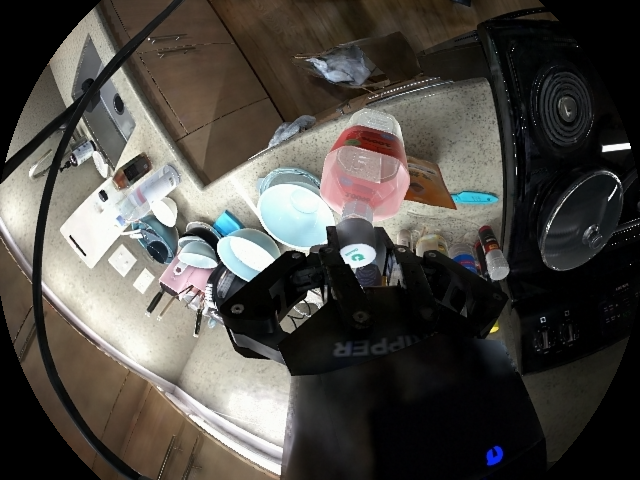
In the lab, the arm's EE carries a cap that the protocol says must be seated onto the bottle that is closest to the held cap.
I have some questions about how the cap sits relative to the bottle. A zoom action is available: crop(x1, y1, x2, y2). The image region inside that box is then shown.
crop(290, 180, 390, 280)
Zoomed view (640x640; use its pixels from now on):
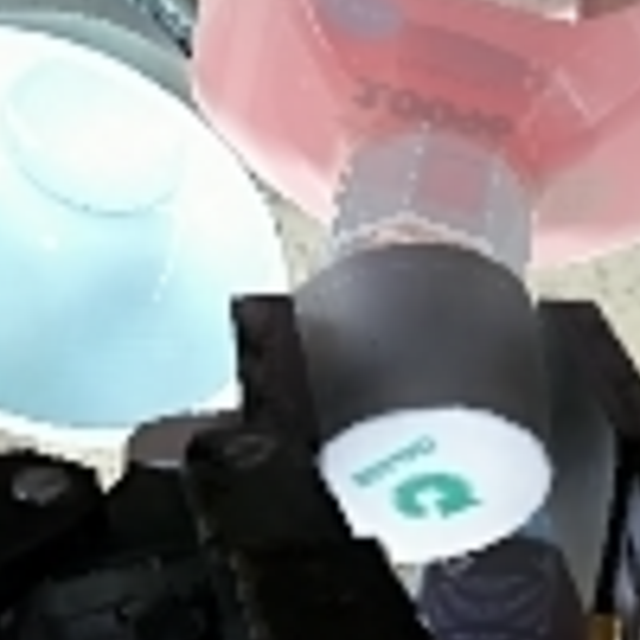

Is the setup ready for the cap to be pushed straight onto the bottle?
No. Tilt the cap's rear end 15° to the left and 4° nearer to the camera, pivoting on its leading end. Then slide it straight on.

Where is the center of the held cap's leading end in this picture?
(405, 337)

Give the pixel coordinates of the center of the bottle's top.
(413, 300)

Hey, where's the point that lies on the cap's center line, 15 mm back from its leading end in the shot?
(418, 432)

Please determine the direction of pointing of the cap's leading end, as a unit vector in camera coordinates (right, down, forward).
[0.00, -0.75, 0.66]

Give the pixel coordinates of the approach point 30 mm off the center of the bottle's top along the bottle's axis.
(374, 472)

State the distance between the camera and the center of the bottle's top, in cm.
18.1 cm

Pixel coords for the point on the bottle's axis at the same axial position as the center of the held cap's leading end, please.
(404, 338)

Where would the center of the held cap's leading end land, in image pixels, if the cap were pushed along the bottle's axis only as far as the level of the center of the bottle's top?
(413, 299)

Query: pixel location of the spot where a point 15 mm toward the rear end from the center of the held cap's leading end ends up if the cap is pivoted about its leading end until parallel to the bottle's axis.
(386, 423)

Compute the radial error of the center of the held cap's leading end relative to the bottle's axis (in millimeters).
0
